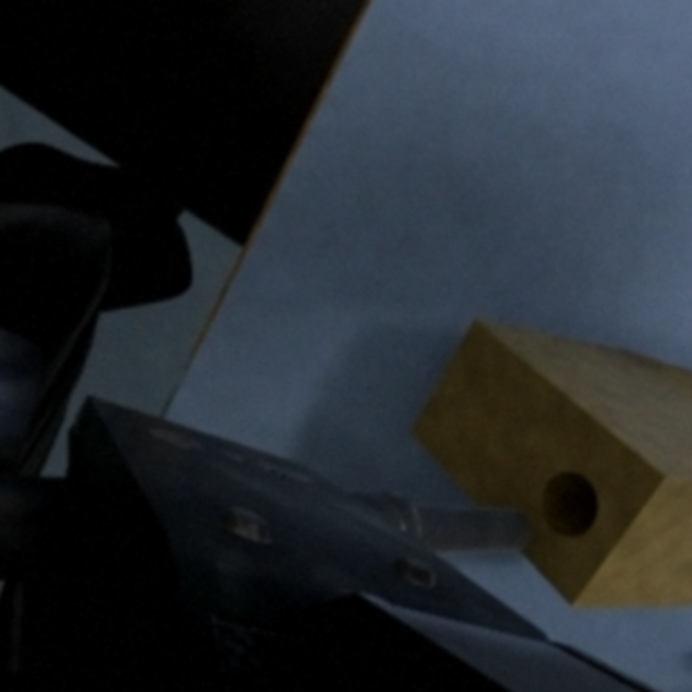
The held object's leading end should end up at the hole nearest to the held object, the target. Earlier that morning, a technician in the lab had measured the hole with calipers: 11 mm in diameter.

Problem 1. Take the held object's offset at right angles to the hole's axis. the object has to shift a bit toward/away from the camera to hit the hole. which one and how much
away, 0.7 mm
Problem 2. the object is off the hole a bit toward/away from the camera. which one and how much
toward, 0.7 mm
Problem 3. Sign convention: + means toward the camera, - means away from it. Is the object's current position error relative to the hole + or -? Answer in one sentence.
The error is +.
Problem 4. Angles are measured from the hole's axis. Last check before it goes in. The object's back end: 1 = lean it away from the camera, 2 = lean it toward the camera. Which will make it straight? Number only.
1
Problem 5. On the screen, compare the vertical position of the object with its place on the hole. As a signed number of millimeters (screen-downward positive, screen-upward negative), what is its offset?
+4.6 mm
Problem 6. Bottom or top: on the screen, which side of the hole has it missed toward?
bottom
